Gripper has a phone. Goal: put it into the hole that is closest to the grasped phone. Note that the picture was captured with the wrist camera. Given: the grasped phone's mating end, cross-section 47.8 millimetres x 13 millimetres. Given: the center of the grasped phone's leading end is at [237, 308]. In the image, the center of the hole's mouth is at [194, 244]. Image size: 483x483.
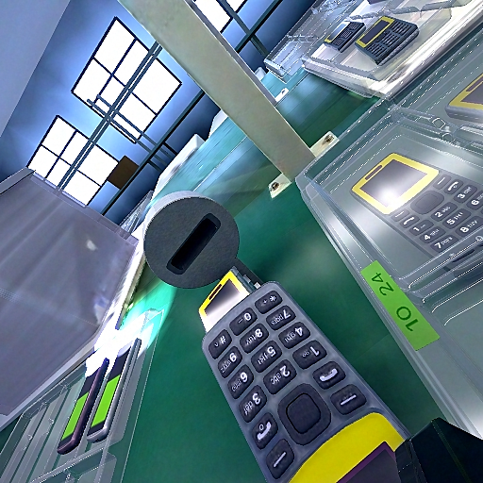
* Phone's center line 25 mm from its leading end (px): [265, 350]
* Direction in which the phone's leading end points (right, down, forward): [-0.50, -0.57, 0.65]
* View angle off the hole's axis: 20°
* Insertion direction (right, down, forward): [-0.34, -0.28, 0.90]
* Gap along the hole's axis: 109.9 mm
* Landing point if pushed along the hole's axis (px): [194, 244]
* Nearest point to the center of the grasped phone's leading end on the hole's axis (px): [236, 308]
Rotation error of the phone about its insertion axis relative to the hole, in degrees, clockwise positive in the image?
+9
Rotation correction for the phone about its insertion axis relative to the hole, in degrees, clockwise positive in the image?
-9
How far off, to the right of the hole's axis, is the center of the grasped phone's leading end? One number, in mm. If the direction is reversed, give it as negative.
+0.5
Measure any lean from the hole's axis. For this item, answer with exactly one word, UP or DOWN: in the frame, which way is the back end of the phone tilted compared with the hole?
DOWN
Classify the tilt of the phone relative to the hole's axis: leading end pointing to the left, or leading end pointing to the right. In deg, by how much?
11° left
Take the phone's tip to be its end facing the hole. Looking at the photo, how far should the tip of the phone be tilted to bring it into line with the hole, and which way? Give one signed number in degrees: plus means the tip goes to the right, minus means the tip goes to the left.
11°
